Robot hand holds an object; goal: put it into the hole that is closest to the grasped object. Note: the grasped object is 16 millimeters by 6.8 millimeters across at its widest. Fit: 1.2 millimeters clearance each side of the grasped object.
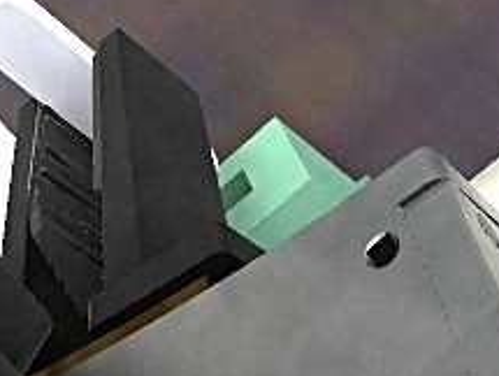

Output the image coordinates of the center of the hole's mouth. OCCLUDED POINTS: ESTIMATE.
(222, 200)

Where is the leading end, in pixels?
(203, 184)

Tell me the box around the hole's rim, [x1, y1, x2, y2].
[193, 168, 253, 233]

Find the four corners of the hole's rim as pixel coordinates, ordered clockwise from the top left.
(193, 210), (243, 168), (253, 189), (201, 233)

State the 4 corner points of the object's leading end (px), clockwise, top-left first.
(183, 189), (220, 162), (224, 179), (185, 206)

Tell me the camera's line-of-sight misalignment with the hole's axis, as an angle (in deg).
51

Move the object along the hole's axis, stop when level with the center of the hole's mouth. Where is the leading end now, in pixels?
(223, 198)

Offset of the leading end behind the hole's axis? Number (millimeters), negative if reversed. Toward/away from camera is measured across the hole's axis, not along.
+0.1

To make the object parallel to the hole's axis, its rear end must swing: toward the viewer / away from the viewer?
Toward

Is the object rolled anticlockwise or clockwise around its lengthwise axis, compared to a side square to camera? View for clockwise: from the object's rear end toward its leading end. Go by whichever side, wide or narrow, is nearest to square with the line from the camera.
Clockwise

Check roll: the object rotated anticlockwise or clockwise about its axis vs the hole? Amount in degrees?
7 deg clockwise

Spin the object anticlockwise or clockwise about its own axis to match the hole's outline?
Anticlockwise

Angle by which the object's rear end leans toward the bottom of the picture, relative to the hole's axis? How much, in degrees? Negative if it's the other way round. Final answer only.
-2

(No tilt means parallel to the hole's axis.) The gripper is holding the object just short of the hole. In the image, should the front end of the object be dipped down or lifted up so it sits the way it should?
up

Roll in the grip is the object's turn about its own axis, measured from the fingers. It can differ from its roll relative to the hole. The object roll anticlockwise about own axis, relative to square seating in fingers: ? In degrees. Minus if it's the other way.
+2
